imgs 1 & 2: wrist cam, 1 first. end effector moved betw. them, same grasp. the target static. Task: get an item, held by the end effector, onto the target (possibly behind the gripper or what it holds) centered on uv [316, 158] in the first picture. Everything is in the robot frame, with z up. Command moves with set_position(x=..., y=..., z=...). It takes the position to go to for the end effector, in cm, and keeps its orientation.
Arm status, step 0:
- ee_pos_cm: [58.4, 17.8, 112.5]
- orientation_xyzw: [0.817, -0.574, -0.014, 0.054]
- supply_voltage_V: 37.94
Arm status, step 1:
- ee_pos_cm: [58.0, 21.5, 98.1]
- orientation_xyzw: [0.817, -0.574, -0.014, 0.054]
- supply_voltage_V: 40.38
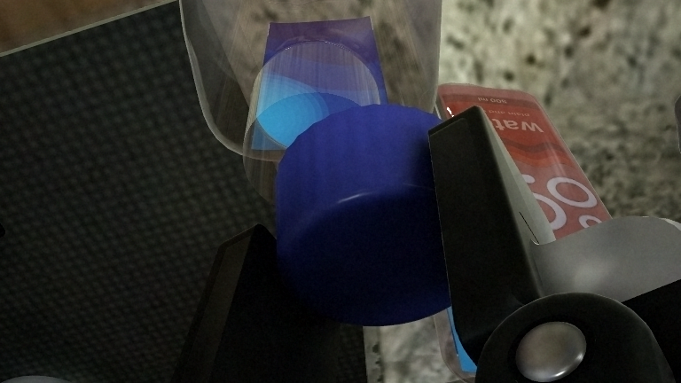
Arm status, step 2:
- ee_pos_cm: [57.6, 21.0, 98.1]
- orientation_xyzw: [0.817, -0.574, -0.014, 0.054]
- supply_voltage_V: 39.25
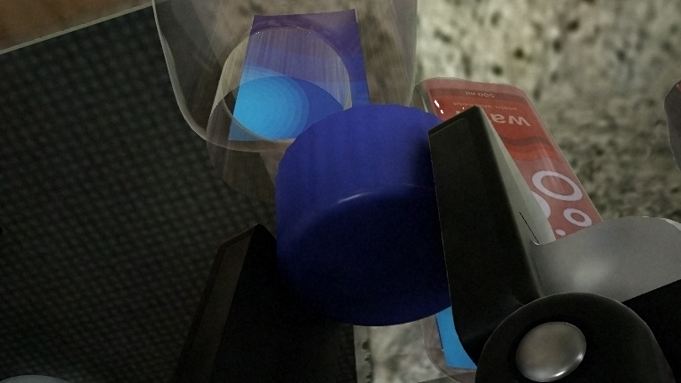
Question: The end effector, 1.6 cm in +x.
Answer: set_position(x=59.2, y=21.0, z=98.1)

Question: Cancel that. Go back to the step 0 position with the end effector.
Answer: set_position(x=58.4, y=17.8, z=112.5)
